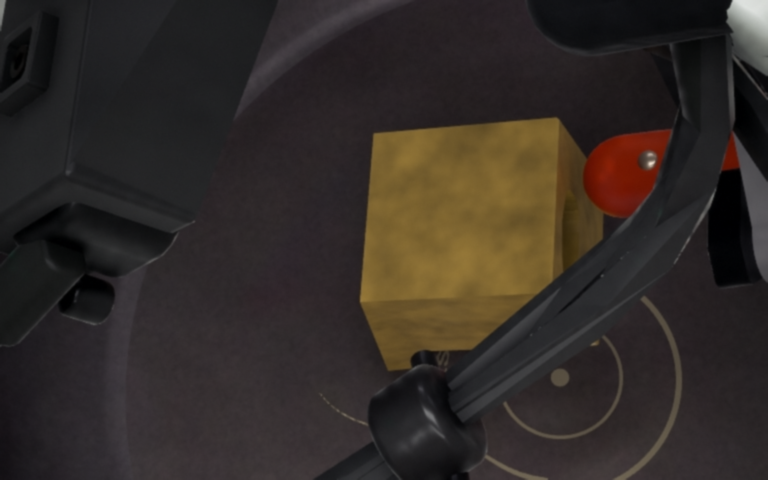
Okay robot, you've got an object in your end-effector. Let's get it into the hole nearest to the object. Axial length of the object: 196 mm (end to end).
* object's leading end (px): (584, 181)
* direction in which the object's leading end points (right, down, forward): [-0.89, 0.10, 0.44]
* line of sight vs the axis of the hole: 74.6 degrees
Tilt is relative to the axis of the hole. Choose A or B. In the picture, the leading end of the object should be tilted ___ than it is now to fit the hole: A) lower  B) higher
B
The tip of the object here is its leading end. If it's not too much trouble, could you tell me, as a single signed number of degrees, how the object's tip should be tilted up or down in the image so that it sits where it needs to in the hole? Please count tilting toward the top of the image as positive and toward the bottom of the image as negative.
+2.8°
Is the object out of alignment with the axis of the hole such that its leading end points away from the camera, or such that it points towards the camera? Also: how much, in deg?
4.1 degrees away
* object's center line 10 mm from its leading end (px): (625, 175)
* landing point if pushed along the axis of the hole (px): (573, 181)
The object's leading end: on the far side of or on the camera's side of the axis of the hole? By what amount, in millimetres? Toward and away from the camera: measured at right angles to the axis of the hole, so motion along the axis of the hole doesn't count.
6 mm to the far side
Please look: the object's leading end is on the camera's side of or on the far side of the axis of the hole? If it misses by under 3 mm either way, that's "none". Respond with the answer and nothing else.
far side
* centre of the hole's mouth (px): (570, 238)
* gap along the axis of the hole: 3 mm
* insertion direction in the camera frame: [-0.93, 0.06, 0.37]
